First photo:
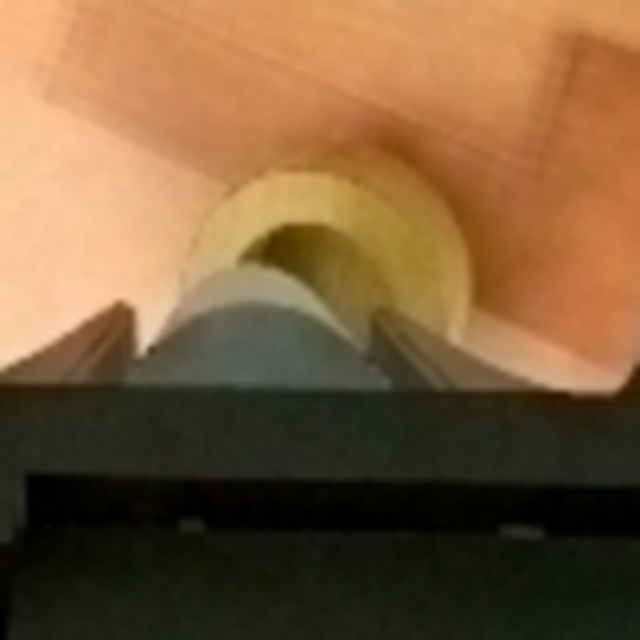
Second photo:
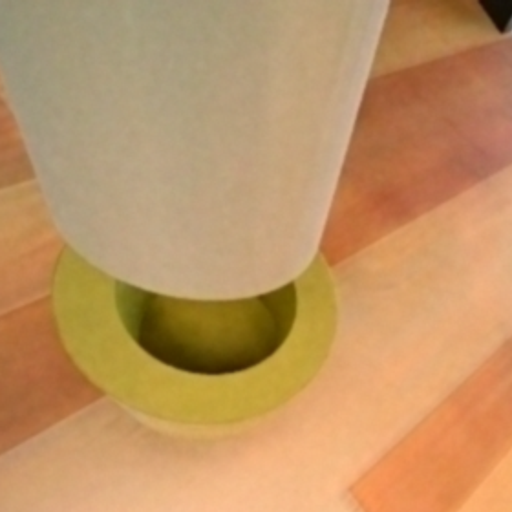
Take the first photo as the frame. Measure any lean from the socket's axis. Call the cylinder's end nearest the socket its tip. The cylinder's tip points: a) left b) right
a
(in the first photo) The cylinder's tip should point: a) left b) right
b
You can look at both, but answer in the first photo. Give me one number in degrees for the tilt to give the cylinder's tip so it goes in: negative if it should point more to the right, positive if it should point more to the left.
-15°
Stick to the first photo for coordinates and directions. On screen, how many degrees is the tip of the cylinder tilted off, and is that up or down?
9°, down
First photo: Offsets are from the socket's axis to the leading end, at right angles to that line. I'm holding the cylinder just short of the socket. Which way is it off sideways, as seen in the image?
Left.
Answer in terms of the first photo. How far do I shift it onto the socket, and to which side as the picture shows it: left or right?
3 mm to the right
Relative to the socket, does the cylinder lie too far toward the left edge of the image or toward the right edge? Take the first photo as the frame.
It lies too far toward the left edge.
